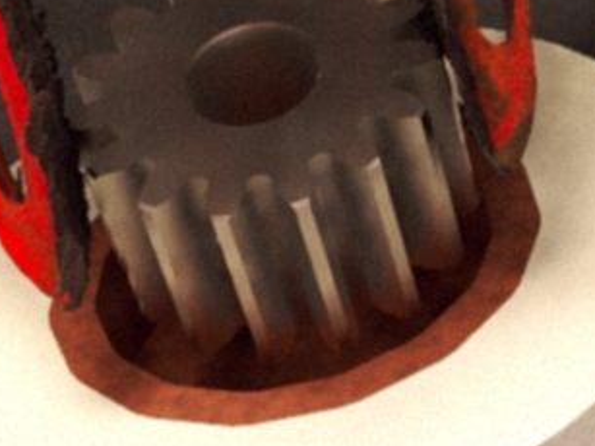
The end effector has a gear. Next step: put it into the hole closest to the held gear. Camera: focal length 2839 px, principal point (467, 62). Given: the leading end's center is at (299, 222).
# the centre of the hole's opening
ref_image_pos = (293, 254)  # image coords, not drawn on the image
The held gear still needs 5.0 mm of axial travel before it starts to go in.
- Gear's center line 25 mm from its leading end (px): (252, 74)
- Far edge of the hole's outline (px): (261, 145)
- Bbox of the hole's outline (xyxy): [94, 132, 493, 390]
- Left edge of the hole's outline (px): (95, 314)
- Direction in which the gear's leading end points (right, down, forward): [0.17, 0.69, 0.70]
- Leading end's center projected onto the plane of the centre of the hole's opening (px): (309, 255)
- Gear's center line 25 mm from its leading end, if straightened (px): (247, 47)
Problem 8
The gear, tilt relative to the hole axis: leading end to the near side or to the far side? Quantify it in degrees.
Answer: Far side, 11°
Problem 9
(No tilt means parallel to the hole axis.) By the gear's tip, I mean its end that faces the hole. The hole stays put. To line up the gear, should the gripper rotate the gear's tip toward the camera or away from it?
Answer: Rotate the tip 11° toward the camera.
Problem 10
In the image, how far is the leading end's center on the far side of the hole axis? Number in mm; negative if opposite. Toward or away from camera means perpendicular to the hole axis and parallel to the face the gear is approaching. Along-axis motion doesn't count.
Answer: -1.0
